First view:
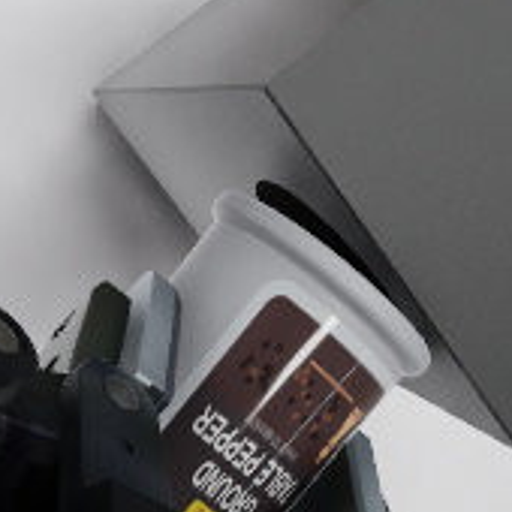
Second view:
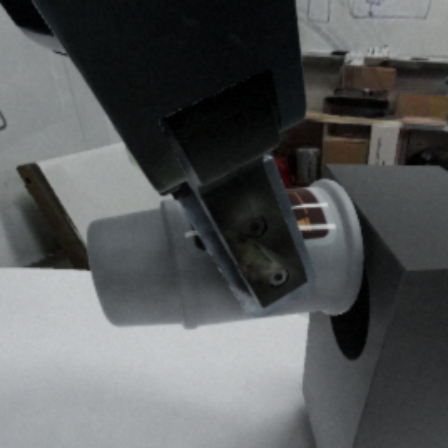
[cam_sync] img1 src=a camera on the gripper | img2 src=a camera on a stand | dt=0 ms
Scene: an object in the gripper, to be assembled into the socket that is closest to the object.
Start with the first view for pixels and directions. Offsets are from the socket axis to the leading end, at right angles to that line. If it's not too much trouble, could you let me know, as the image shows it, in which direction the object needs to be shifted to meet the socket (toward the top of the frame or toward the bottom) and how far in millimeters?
Toward the bottom of the frame, 1.2 mm

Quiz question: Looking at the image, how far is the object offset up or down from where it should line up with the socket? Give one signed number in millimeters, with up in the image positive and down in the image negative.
+1.2 mm

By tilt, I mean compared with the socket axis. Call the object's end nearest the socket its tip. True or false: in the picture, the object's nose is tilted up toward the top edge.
True

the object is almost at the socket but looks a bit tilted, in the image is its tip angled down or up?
its tip is angled up.

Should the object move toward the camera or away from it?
away
